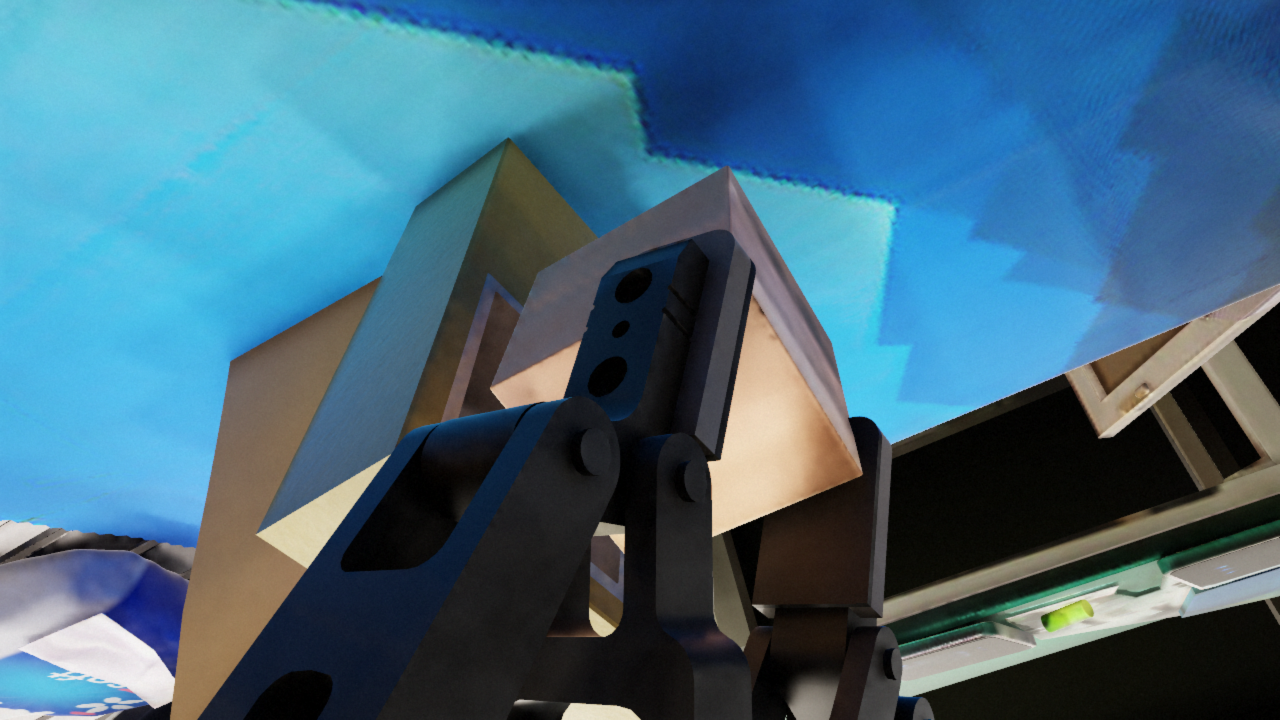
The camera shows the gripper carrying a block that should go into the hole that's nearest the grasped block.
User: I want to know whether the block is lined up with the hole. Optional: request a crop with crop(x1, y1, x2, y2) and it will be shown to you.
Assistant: crop(220, 140, 800, 720)
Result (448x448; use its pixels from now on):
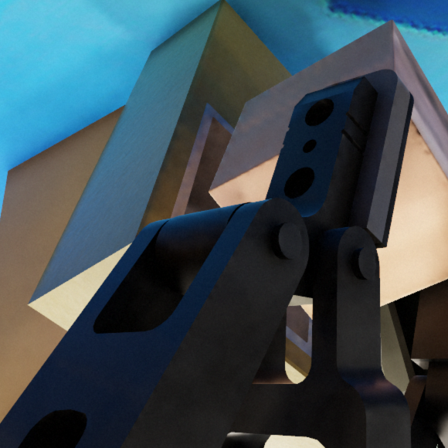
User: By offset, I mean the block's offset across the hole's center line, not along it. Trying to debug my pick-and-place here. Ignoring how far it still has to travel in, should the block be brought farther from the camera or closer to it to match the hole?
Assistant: Farther
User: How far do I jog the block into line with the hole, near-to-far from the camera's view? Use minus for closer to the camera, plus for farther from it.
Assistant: +7 mm
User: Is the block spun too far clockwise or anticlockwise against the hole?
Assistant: clockwise
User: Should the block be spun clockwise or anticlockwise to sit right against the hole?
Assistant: anticlockwise
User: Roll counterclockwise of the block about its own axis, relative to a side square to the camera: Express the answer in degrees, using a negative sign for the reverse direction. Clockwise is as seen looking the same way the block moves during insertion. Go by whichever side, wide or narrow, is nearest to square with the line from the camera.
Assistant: 26
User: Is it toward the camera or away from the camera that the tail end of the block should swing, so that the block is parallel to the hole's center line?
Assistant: toward
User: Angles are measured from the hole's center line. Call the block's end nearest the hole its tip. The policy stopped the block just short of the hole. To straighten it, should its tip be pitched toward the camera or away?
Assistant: Its tip should be pitched away from the camera.
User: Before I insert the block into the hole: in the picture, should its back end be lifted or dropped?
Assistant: Lifted
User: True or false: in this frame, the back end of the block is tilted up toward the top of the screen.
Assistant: False
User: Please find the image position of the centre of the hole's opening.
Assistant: (258, 225)
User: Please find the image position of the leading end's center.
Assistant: (280, 209)
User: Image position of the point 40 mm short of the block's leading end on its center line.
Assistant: (410, 145)
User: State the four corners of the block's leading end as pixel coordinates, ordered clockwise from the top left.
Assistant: (244, 102), (333, 222), (321, 331), (207, 192)
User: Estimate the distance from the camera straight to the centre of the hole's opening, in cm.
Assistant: 19.5 cm
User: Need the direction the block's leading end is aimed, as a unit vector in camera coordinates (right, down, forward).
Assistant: [-0.84, 0.42, 0.33]
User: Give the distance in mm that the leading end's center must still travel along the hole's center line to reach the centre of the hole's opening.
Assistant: 13 mm
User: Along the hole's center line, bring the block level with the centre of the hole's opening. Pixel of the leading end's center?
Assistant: (245, 229)
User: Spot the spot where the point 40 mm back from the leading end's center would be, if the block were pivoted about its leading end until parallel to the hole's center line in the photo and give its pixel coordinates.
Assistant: (404, 141)
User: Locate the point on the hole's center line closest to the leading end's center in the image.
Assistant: (292, 206)
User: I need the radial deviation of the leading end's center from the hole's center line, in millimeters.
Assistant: 7 mm
